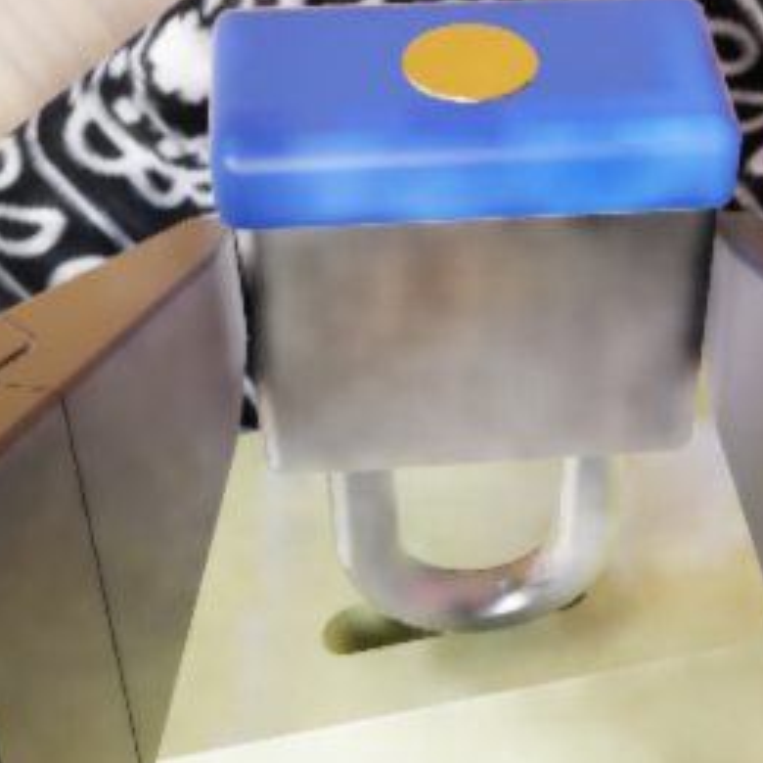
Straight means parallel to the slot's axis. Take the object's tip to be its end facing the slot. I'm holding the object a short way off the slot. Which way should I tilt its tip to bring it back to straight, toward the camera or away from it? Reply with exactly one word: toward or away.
toward
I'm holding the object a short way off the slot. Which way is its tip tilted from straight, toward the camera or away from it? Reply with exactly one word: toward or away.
away
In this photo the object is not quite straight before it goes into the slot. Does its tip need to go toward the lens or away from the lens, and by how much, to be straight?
Toward the lens, 14.3°
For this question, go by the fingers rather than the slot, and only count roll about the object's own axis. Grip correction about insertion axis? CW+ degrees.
+3.5°
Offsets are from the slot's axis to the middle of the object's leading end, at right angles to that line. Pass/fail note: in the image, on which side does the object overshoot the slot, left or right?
Right
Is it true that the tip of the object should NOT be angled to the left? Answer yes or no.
yes
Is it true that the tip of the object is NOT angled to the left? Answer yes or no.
no
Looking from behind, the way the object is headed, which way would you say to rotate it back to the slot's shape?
Clockwise.
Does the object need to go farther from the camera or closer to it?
Farther from the camera, by 6.9 mm.
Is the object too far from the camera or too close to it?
Too close to the camera, by 6.9 mm.
